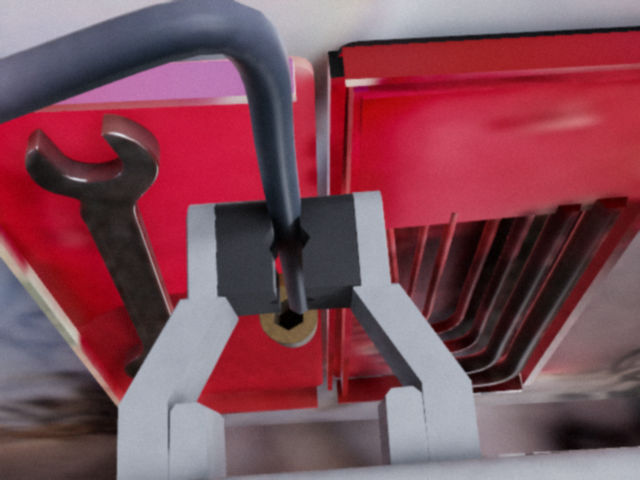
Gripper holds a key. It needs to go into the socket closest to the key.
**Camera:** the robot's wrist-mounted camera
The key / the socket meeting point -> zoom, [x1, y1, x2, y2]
[250, 260, 350, 360]
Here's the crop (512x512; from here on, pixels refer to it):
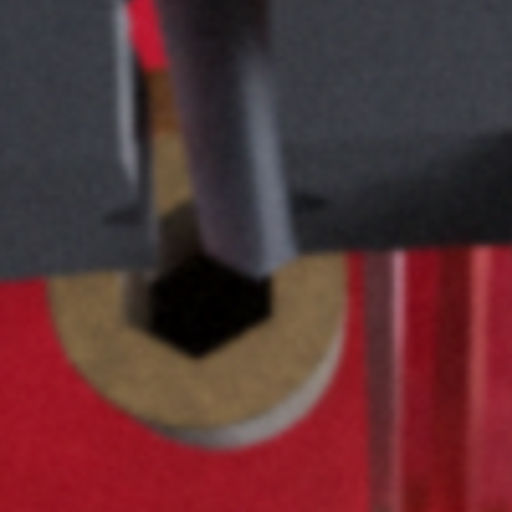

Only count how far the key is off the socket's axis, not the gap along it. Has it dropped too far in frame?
No

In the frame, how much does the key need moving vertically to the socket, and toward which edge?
1.0 mm, toward the bottom edge

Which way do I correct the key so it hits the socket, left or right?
left

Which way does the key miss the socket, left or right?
right

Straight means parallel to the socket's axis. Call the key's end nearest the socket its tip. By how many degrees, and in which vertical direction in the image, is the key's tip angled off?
10° down

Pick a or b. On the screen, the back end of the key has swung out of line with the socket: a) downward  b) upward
b

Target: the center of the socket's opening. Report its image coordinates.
(196,278)

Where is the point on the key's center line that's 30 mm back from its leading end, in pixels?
(226,44)

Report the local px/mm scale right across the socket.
17.4

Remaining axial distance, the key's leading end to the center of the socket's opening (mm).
Unclear when looking along the axis: probably 8 to 31 mm. A side view would help.

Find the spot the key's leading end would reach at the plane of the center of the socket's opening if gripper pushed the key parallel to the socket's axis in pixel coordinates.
(266,260)

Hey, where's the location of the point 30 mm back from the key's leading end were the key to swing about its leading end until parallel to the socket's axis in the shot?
(243,160)
